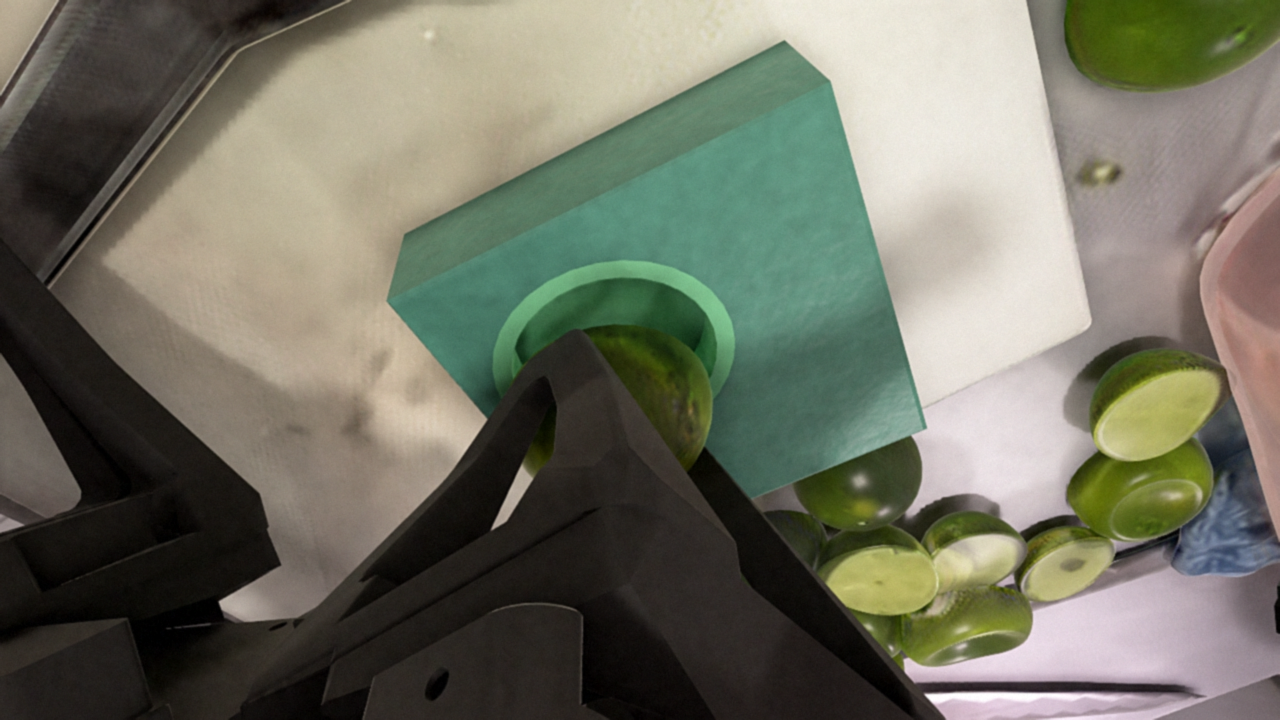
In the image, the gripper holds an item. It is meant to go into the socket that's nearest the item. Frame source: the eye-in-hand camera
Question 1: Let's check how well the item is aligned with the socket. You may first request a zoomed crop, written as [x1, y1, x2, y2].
[390, 220, 820, 650]
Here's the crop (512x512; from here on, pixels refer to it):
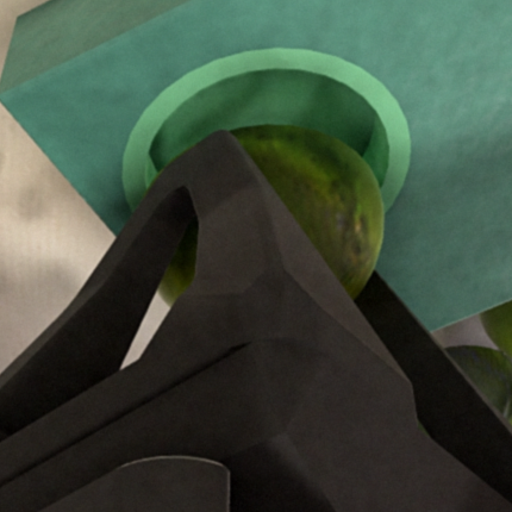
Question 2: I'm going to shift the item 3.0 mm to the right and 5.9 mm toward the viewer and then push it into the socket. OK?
Yes. It's already straight, so go ahead.
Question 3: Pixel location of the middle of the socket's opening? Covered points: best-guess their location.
(268, 171)
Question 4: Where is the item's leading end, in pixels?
(260, 222)
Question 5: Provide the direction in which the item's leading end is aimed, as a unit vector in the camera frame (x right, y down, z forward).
[-0.13, -0.59, 0.79]
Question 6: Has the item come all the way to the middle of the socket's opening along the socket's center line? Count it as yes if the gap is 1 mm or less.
No
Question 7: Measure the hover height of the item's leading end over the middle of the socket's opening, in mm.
7.4
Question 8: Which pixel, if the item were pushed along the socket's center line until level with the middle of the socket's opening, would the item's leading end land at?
(257, 197)
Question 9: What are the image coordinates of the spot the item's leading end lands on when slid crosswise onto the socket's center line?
(273, 195)
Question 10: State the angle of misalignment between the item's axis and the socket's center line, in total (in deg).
1
